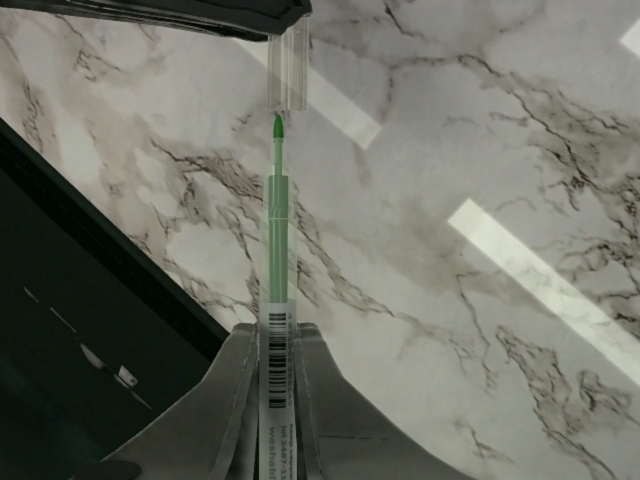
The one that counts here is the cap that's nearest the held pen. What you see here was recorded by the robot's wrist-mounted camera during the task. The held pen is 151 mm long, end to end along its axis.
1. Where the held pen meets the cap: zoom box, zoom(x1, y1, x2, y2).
zoom(220, 100, 330, 210)
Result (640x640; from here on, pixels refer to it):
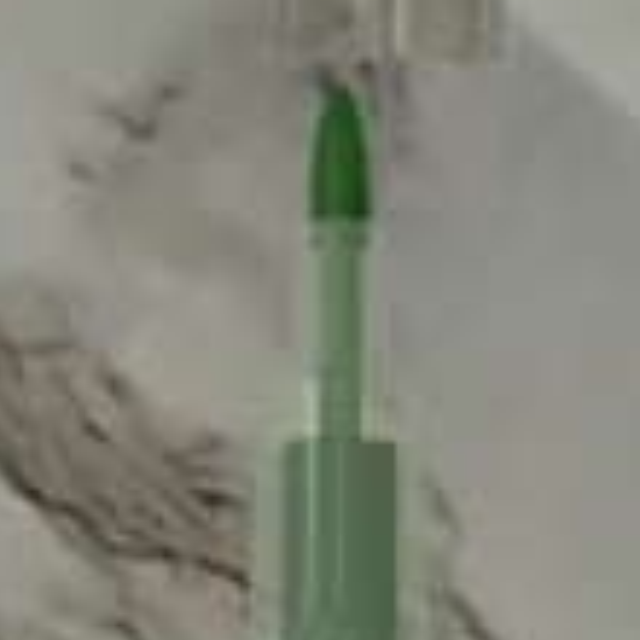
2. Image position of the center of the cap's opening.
(388, 60)
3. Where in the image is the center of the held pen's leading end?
(340, 83)
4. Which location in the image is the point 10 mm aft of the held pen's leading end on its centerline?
(340, 309)
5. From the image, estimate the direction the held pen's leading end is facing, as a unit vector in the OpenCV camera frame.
[0.00, -1.00, -0.03]
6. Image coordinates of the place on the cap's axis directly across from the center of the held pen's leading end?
(387, 84)
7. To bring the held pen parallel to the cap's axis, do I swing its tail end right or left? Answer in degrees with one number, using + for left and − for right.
+1
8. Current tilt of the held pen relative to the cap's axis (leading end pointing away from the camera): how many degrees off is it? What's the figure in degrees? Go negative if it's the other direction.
+10
